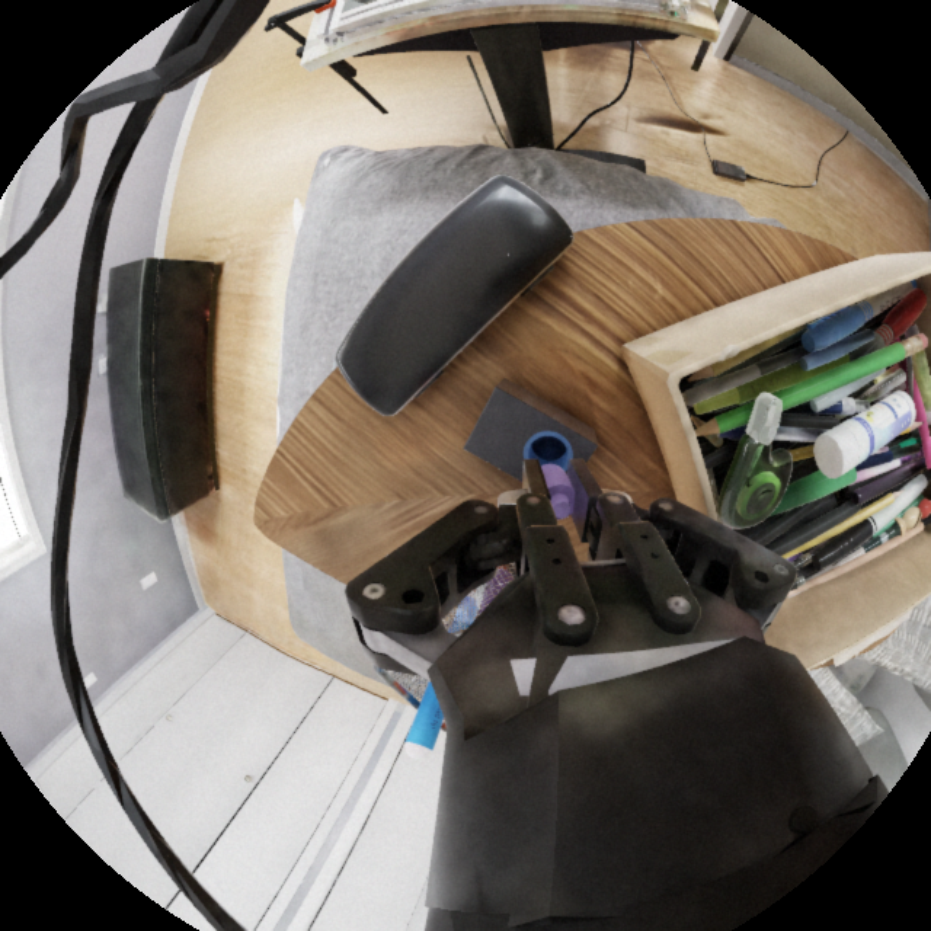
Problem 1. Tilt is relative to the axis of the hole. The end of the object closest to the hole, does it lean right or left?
It leans left.
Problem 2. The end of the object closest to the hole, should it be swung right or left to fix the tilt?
It should be swung right.
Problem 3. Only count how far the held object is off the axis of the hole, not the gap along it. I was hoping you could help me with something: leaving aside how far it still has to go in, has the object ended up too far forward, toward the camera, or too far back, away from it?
back
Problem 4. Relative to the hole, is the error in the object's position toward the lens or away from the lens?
Away from the lens
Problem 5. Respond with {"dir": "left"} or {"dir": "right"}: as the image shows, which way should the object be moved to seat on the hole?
{"dir": "left"}
